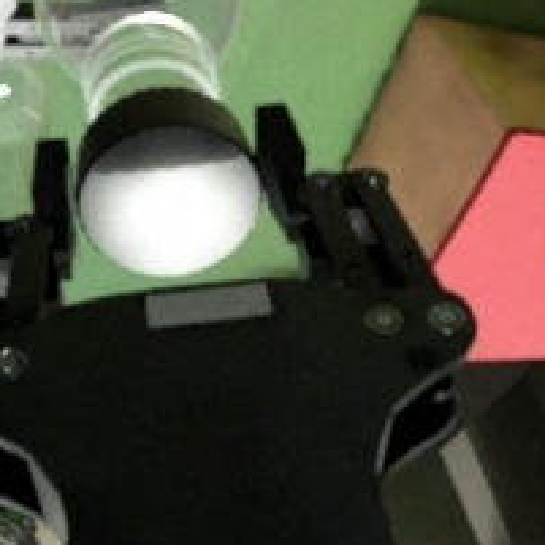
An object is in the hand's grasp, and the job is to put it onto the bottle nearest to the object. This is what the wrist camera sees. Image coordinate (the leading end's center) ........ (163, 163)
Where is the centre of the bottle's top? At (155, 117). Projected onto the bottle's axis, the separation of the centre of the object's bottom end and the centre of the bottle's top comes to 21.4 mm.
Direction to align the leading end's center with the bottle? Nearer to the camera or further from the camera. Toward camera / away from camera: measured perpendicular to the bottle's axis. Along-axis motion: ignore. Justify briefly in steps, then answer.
Leading end at (163, 163), bottle at (155, 117)
Gap along the axis ≈ 21.4 mm
Pushed straight on, it lands at (155, 111)
Its miss has a component of 5.3 px nearer to the camera
Scale that way ≈ 3.22 px/mm
Offset = 5.3 / 3.22 = 1.6 mm
Final answer: further
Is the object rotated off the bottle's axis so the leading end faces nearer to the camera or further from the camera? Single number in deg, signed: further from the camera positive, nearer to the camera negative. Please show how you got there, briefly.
Leading end at (163, 163)
10 mm back along its center line: (167, 186)
If it were straight, that would be at (168, 191)
The difference has a component of 4.9 px nearer to the camera
At about 3.4 px/mm, that's 4.9 / 3.4 = 1.4 mm
Its back end leans asin(1.4 / 10) = 8° that way, so its leading end points further from the camera
Final answer: 8
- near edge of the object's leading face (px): (152, 86)
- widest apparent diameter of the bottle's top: 133 px
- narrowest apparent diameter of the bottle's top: 106 px
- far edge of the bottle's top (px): (163, 168)
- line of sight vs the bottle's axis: 36°
